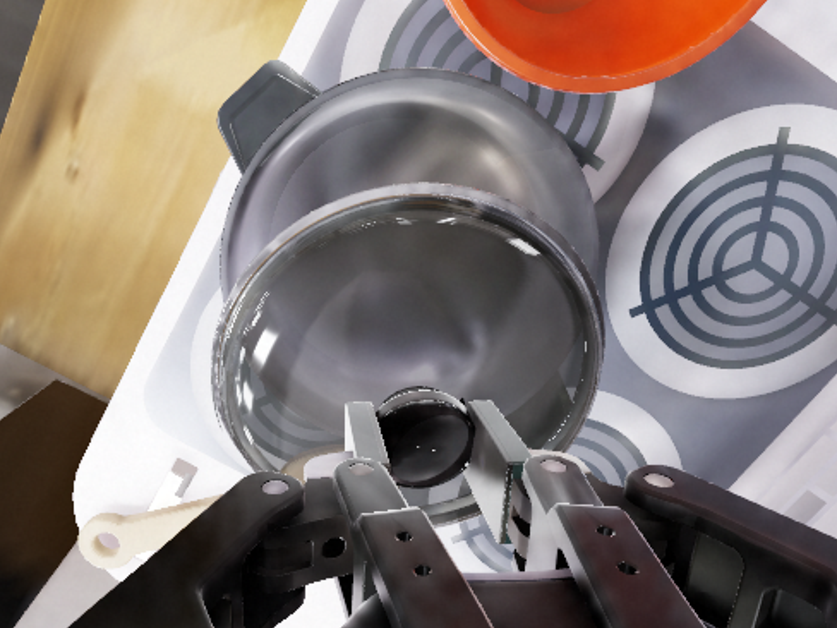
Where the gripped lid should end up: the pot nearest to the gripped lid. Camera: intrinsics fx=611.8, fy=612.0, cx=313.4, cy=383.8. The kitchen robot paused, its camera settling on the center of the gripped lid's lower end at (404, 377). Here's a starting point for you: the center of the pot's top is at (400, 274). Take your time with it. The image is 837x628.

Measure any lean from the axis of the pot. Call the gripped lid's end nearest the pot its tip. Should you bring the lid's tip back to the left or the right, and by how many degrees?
The right, 3.2°
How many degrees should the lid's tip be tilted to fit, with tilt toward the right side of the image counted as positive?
3.2°
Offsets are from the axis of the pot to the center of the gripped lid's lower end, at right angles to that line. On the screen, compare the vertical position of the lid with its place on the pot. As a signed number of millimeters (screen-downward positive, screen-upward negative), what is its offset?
+29.7 mm
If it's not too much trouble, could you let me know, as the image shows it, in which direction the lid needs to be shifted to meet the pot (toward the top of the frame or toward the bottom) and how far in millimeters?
Toward the top of the frame, 29.7 mm
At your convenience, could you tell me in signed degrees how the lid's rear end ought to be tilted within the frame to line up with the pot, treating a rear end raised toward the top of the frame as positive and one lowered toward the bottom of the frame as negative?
+12.8°
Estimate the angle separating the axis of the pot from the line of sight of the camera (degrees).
10.8 deg
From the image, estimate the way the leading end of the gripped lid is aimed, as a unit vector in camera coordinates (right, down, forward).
[-0.01, -0.54, 0.84]
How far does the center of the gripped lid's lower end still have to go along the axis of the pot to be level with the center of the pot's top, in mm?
Hard to tell when looking along the axis: roughly 1 to 23 mm. A side view would settle it.
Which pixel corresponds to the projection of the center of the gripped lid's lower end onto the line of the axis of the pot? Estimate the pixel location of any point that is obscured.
(405, 283)
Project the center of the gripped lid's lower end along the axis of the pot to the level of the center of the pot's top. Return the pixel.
(400, 362)
